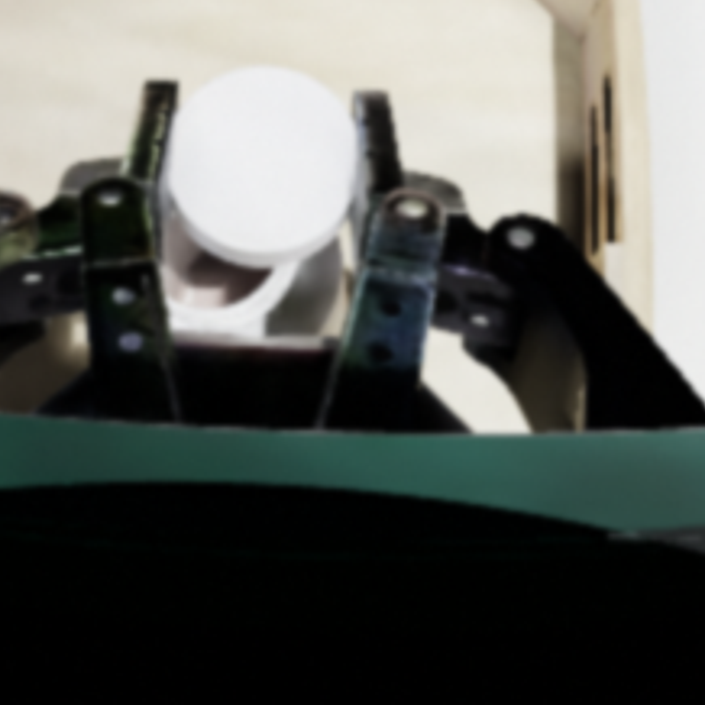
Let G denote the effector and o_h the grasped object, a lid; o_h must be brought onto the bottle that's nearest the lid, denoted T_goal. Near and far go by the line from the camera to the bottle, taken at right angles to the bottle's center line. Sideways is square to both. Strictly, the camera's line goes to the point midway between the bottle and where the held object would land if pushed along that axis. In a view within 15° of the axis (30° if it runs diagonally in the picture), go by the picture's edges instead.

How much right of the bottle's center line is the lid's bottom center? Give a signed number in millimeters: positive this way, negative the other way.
16.3
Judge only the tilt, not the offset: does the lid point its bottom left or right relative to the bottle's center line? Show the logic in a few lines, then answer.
Bottom at [262, 173]
10 mm back along its center line: [263, 157]
If it were straight, that would be at [256, 157]
The difference has a component of 6.2 px right
At about 5.03 px/mm, that's 6.2 / 5.03 = 1.2 mm
Its upper end leans asin(1.2 / 10) = 7° that way, so its bottom points left
Answer: Left
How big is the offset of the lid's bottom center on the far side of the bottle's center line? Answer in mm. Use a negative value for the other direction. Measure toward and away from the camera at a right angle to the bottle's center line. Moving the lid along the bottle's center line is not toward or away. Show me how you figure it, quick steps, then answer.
Bottom at [262, 173], bottle at [210, 238]
Gap along the axis ≈ 9.7 mm
Pushed straight on, it lands at [268, 187]
Its miss has a component of 17.5 px farther from the camera
Scale that way ≈ 4.36 px/mm
Offset = 17.5 / 4.36 = 4.0 mm
Answer: 4.0
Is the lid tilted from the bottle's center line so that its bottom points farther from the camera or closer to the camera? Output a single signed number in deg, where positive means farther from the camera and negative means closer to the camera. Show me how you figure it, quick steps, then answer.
Bottom at [262, 173]
10 mm back along its center line: [263, 157]
If it were straight, that would be at [256, 157]
The difference has a component of 3.0 px closer to the camera
At about 4.71 px/mm, that's 3.0 / 4.71 = 0.6 mm
Its upper end leans asin(0.6 / 10) = 3° that way, so its bottom points farther from the camera
Answer: 3
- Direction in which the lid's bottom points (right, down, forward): [0.02, 0.32, 0.95]
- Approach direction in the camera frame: [0.16, 0.32, 0.93]
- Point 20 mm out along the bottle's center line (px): [192, 212]
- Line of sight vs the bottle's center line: 18°
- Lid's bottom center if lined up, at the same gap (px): [201, 226]
